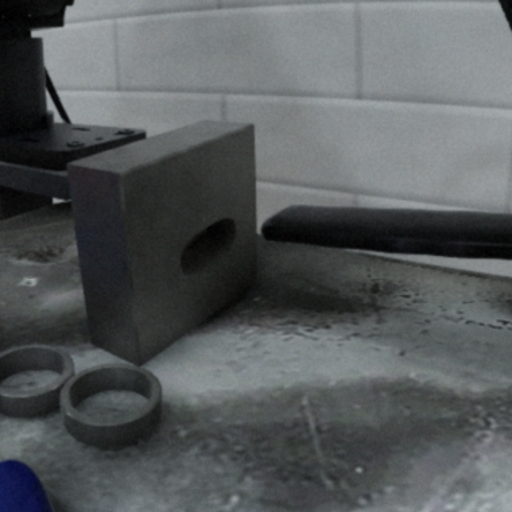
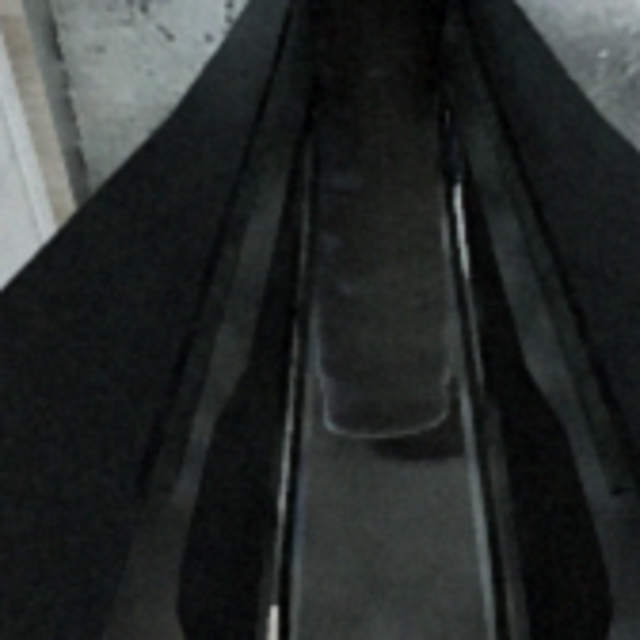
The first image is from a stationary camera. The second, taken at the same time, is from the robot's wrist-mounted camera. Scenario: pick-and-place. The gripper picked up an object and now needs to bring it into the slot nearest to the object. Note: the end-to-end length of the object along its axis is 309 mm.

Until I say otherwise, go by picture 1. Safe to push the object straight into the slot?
No. Tilt the object's rear end 6 degrees toward the bottom of the picture, pivoting on its leading end. Move the object 10 mm toward the bottom of the picture and 5 mm to the near side. Then slide it straight in.

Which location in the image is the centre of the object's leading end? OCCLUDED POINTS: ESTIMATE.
(273, 221)

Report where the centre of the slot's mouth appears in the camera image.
(210, 245)

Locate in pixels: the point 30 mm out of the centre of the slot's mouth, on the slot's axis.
(309, 269)

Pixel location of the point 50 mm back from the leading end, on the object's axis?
(461, 232)

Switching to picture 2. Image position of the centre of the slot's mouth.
(432, 417)

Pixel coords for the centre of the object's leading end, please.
(386, 418)

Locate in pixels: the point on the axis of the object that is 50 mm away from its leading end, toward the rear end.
(380, 244)

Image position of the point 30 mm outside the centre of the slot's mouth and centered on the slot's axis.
(435, 308)

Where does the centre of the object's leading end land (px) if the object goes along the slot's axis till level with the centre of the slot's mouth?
(386, 470)

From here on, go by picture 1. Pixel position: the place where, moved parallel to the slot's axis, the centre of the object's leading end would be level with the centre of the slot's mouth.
(227, 212)

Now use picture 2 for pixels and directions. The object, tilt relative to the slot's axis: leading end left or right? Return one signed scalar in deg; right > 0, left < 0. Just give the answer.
0

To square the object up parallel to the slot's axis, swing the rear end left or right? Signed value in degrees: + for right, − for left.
0

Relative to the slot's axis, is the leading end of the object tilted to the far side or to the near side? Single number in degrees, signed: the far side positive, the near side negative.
6

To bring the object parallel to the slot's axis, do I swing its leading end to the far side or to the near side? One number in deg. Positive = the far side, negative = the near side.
-6
